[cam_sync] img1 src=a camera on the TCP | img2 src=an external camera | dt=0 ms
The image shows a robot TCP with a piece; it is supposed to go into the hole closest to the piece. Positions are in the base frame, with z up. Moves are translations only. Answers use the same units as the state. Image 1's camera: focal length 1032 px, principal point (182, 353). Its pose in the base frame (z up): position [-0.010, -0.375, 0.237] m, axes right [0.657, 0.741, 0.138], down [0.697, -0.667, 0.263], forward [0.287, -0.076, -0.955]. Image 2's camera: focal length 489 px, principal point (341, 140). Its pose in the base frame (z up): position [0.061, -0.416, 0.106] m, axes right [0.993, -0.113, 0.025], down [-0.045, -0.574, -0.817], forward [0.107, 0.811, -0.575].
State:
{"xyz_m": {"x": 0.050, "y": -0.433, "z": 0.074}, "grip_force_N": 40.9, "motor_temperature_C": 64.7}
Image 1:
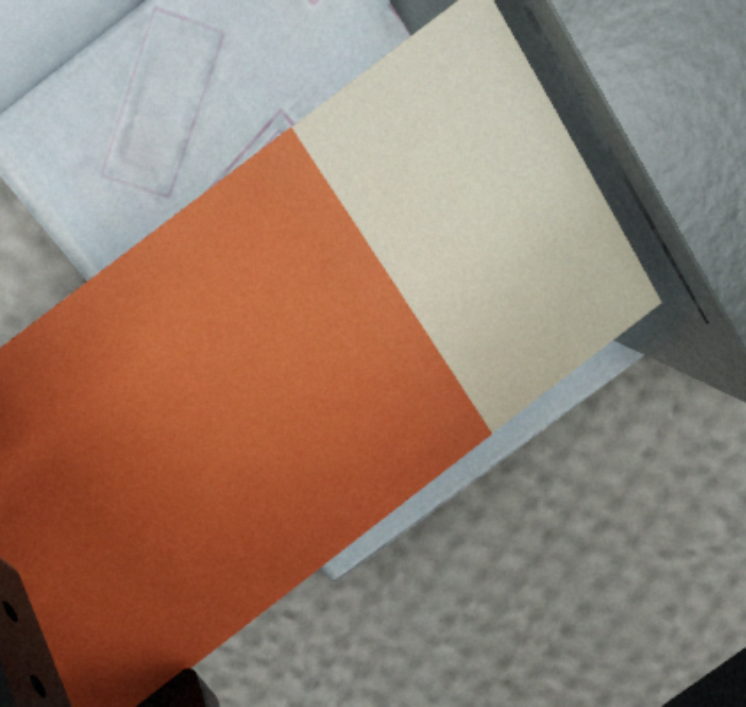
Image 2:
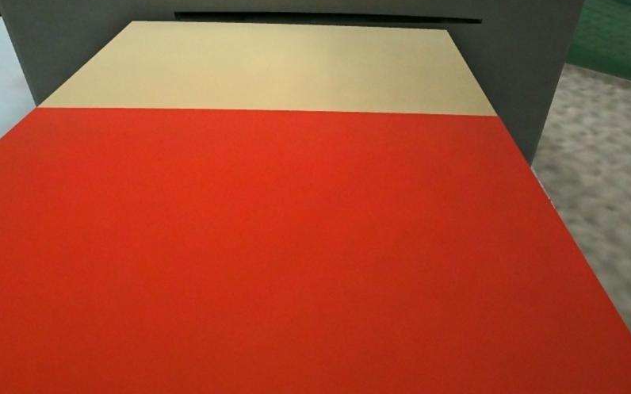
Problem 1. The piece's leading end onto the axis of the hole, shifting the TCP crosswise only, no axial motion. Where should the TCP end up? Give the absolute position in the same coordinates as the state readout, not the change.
{"x": 0.058, "y": -0.434, "z": 0.074}
